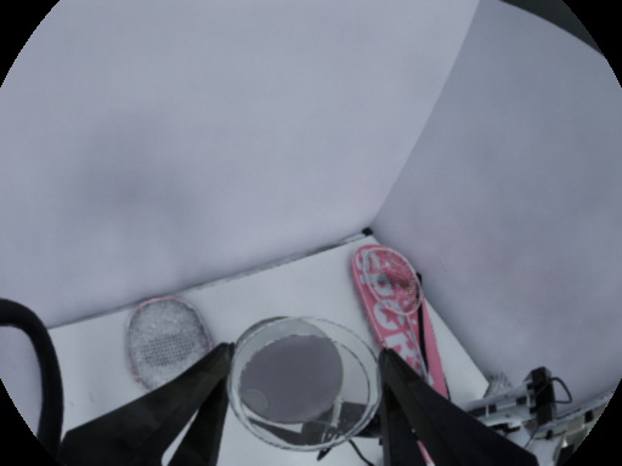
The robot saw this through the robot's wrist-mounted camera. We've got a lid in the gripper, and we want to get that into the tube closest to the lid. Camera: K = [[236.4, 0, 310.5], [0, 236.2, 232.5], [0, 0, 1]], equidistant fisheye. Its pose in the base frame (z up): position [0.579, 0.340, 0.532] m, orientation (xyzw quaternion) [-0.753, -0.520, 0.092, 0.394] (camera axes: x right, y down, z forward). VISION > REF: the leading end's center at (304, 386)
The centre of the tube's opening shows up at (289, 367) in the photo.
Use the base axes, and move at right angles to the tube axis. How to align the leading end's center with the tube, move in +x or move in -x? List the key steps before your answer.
Move right ≈ -3.8 mm, along [0.46, 0.89, 0.00]
Move down in the image ≈ -13.3 mm, along [0.89, -0.46, 0.00]
x: -3.8 × 0.46 + -13.3 × 0.89 = -13.6 mm
Answer: -x

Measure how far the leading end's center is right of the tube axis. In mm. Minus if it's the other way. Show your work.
Leading end at (304, 386), tube at (289, 367)
Gap along the axis ≈ 19.5 mm
Pushed straight in, it lands at (295, 391)
Its miss has a component of 6.9 px right
Scale that way ≈ 1.82 px/mm
Offset = 6.9 / 1.82 = 3.8 mm
Answer: +3.8

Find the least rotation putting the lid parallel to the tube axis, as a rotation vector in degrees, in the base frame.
[-7, 17, 0]

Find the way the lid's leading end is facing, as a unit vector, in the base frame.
[0.30, 0.11, -0.95]

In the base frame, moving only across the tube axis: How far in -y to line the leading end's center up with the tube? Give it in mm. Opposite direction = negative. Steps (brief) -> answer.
Move right ≈ -3.8 mm, along [0.46, 0.89, 0.00]
Move down in the image ≈ -13.3 mm, along [0.89, -0.46, 0.00]
y: -3.8 × 0.89 + -13.3 × -0.46 = 2.7 mm
Answer: -2.7

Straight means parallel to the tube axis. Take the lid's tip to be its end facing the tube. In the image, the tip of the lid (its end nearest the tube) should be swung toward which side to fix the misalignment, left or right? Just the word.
left

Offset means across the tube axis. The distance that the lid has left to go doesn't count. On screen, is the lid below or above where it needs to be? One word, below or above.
below

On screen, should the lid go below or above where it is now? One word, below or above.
above

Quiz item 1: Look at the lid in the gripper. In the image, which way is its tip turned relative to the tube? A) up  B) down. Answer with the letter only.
B

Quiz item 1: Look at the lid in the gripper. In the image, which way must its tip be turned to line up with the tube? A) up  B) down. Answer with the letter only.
A

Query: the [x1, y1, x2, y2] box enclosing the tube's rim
[231, 318, 341, 421]

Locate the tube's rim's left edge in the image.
(232, 360)

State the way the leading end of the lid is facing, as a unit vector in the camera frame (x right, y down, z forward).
[-0.03, 0.85, 0.53]

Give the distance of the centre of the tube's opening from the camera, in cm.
13.7 cm

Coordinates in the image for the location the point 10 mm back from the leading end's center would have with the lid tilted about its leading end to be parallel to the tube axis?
(310, 383)
